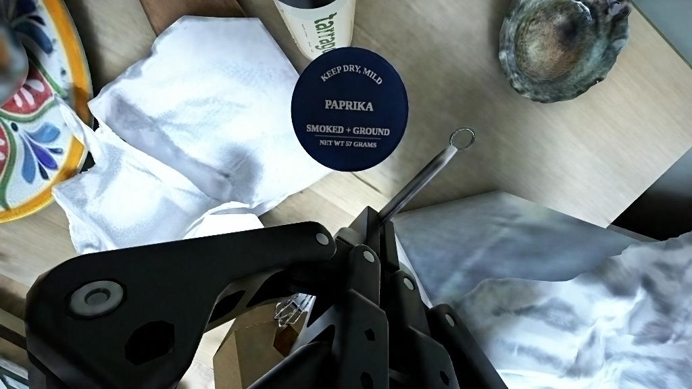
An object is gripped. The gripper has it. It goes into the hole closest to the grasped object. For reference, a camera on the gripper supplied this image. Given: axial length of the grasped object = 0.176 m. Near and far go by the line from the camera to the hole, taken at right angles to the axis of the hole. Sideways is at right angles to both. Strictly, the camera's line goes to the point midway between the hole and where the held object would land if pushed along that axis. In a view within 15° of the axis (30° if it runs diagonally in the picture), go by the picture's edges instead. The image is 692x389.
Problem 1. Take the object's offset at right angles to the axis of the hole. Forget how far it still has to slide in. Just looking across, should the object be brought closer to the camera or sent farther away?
closer

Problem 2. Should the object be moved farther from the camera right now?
No

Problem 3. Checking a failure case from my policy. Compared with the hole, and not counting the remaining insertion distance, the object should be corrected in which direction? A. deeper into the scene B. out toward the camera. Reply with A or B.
B

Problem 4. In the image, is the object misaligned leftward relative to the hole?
Yes

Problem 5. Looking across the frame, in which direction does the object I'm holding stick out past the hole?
To the left.

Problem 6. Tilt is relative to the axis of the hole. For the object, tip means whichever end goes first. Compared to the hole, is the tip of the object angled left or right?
Left.

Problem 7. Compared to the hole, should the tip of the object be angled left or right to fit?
Right.
